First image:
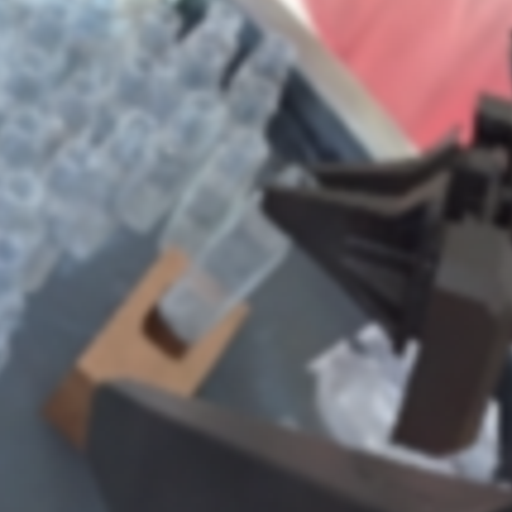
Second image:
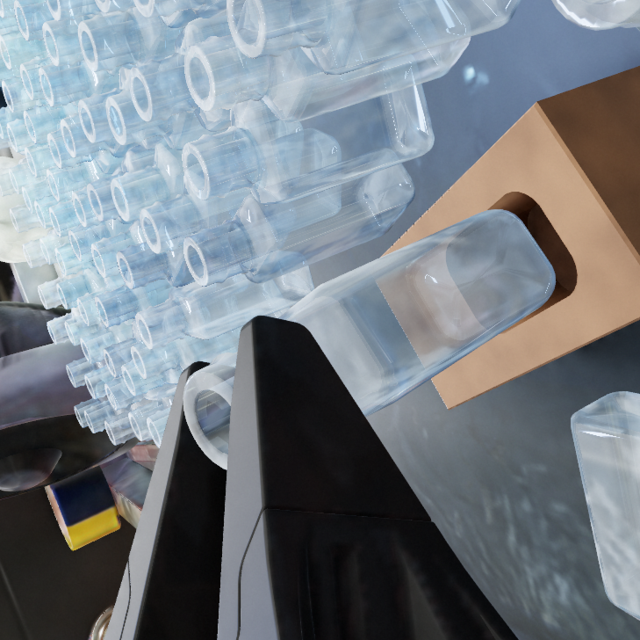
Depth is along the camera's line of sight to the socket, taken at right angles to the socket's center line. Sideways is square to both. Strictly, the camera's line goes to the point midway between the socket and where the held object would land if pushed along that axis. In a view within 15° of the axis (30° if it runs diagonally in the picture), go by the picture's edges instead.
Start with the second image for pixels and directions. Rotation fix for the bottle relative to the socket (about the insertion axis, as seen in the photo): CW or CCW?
CCW

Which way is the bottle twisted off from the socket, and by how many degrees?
Clockwise, 2°

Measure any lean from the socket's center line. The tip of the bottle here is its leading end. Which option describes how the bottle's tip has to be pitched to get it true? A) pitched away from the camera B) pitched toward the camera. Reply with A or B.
B
